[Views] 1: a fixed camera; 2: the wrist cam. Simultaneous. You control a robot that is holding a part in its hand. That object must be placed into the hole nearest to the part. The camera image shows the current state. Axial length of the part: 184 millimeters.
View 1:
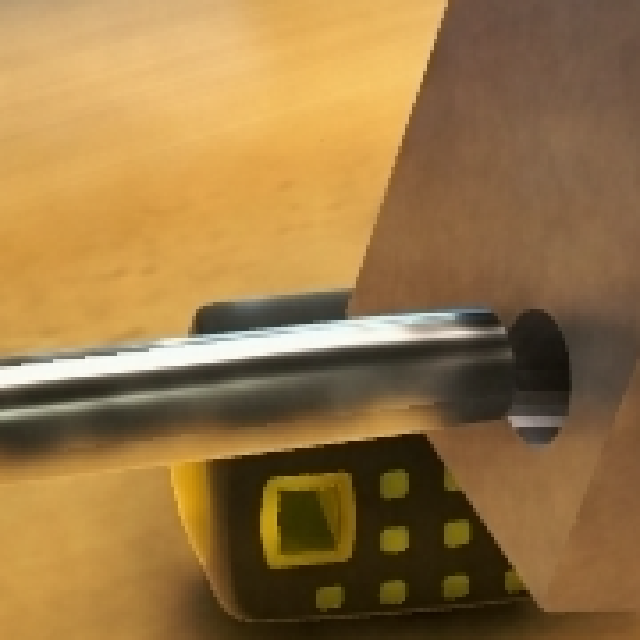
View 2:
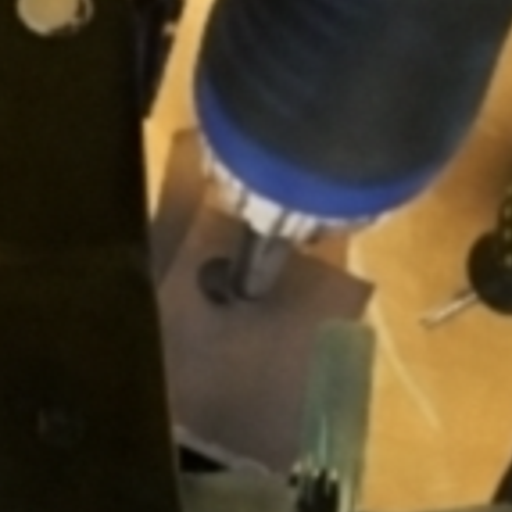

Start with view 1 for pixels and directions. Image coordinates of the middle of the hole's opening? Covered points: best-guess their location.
x=535, y=377
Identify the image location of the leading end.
x=489, y=363
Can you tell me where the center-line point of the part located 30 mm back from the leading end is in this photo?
x=68, y=406
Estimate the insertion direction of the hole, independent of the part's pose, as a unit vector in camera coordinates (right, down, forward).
[0.89, 0.02, 0.46]
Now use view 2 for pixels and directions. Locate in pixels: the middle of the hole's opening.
x=221, y=281
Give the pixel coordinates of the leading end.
x=249, y=281
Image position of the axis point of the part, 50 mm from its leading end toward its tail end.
x=297, y=174
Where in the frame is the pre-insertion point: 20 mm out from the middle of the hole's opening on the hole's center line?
x=228, y=258
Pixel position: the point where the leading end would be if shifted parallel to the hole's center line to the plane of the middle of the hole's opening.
x=248, y=282
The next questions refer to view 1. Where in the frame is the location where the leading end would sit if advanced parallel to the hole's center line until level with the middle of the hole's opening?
x=498, y=363
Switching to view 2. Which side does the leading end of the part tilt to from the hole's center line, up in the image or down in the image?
down
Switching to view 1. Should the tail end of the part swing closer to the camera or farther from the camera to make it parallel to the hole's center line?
closer
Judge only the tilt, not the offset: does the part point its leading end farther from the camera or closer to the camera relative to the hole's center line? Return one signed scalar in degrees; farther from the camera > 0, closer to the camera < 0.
-4
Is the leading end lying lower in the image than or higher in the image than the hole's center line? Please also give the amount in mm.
higher, 0.9 mm
